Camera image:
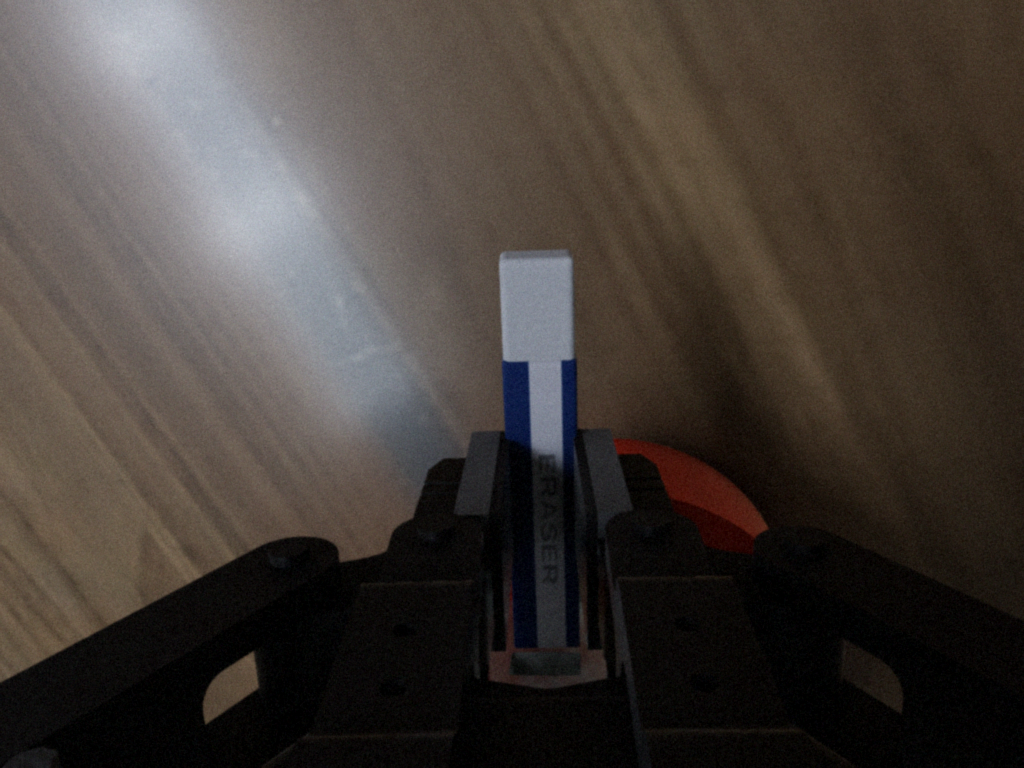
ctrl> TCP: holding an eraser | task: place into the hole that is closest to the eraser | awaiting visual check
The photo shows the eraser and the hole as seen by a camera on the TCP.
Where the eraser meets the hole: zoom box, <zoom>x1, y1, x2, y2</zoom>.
<zoom>430, 390, 720, 680</zoom>
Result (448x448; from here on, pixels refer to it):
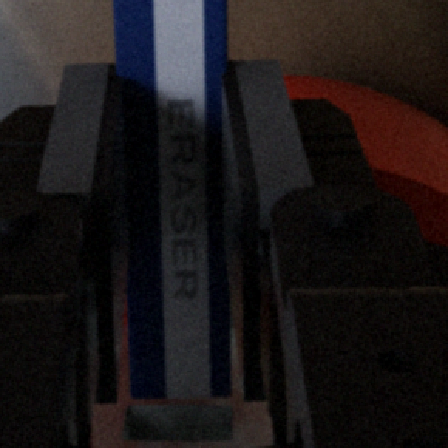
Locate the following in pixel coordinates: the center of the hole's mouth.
(178, 422)
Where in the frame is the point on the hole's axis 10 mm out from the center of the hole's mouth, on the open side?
(175, 347)
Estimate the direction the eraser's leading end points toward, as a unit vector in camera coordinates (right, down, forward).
[0.04, 0.93, 0.37]
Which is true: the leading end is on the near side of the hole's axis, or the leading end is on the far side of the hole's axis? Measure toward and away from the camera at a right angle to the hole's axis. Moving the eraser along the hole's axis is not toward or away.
Far side
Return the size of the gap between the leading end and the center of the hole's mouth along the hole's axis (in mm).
3
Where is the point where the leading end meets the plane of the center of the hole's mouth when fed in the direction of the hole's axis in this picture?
(181, 405)
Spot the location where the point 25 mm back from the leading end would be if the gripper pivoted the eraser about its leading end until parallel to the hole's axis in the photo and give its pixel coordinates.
(173, 192)
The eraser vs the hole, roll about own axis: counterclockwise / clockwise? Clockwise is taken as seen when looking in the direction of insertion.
Counterclockwise
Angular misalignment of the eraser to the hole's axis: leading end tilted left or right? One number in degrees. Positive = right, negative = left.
0
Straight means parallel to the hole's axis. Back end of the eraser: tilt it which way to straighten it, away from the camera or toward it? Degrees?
Away from the camera, 9°
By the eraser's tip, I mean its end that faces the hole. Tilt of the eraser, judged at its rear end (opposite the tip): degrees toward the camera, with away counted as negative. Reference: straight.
9°
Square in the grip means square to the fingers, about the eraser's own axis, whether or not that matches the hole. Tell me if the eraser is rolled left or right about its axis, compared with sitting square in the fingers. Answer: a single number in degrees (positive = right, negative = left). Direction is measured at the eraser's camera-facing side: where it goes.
0
